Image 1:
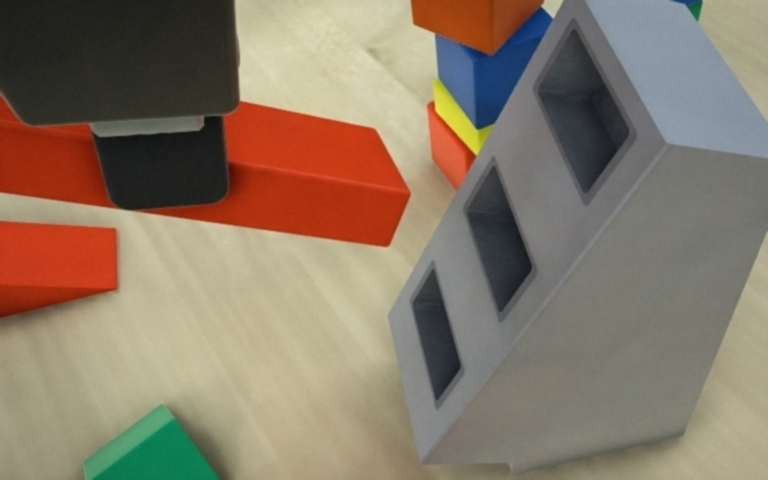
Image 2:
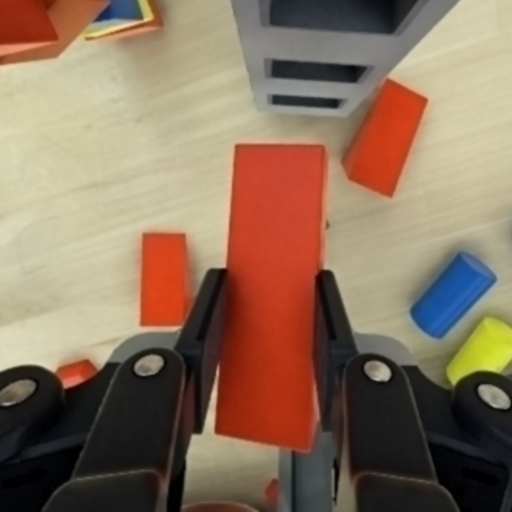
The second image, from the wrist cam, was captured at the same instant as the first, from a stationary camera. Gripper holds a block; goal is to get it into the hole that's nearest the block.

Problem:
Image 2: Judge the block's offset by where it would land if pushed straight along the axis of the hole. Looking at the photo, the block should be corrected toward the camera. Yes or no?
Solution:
No
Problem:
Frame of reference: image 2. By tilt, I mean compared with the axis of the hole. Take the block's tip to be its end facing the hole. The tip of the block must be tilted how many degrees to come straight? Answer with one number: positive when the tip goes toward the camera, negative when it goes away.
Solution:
+4°
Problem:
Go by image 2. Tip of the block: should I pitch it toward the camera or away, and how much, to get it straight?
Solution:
Toward, 4°
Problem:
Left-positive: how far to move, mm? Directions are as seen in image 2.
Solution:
-10.1 mm
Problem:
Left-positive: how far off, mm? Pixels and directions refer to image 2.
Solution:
10.1 mm
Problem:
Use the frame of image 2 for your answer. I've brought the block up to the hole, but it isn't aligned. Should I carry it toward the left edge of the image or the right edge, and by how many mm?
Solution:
The right edge, 10.1 mm
